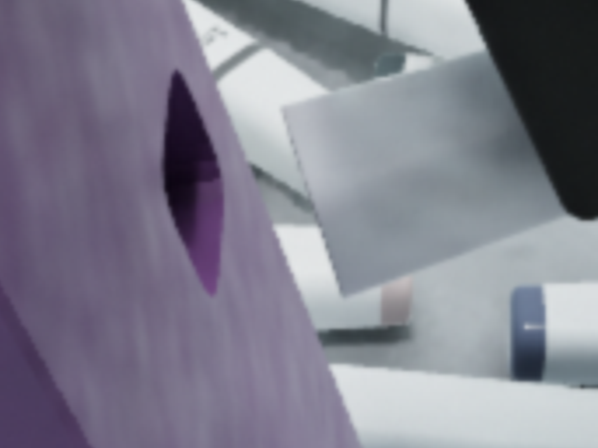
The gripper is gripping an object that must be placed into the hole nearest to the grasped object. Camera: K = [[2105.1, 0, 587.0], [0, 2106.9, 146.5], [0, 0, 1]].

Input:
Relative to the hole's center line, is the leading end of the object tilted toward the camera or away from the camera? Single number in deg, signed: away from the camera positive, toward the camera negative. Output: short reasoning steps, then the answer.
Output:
If it were straight, the object would be seen about 78° from end-on
It's seen about 90° from end-on
Its tail end leans 90 - 78 = 12° away from the camera, so its leading end points toward the camera
=> -12
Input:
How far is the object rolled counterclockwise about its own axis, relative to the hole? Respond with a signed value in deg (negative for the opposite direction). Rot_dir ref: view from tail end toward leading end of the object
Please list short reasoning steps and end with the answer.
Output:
Across its leading end, its midline runs from (291, 144) to (331, 266)
Matched to the hole, that would run from (292, 149) to (330, 262)
So it's rolled about 5° counterclockwise
=> 5
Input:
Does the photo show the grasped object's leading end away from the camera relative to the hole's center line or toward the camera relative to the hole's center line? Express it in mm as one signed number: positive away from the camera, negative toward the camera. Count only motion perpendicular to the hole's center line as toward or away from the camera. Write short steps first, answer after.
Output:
Leading end at (310, 204), hole at (194, 183)
Gap along the axis ≈ 10.4 mm
Pushed straight in, it lands at (191, 222)
Its miss has a component of 8.8 px toward the camera
Scale that way ≈ 2.98 px/mm
Offset = 8.8 / 2.98 = 3.0 mm
=> -3.0
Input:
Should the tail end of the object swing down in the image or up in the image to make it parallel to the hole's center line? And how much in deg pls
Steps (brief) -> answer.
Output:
Leading end at (310, 204)
10 mm back along its center line: (422, 167)
If it were straight, that would be at (425, 186)
The difference has a component of 18.4 px up in the image
At about 11.72 px/mm, that's 18.4 / 11.72 = 1.6 mm
Its tail end leans asin(1.6 / 10) = 9° that way, so its leading end points down in the image
=> Down, 9 degrees
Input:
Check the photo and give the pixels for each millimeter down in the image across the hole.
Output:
11.5
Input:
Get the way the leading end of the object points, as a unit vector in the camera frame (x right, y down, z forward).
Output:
[-0.94, 0.31, -0.14]
